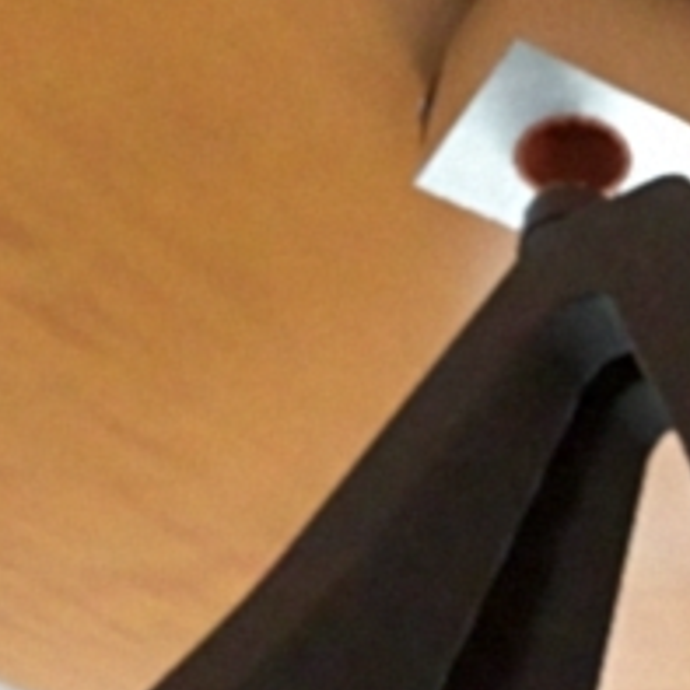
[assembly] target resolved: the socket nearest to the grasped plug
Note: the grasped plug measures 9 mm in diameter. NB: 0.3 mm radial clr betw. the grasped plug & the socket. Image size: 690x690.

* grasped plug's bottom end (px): [570, 216]

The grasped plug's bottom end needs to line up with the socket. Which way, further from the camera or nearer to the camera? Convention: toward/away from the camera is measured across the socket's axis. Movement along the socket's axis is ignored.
nearer
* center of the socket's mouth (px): [573, 160]
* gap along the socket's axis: 3.3 mm
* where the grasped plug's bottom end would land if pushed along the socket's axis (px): [571, 191]

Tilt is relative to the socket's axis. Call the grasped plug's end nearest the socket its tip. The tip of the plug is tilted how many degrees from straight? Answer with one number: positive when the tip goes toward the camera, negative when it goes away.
-9.8°

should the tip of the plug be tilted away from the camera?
no
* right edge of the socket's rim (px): [626, 163]
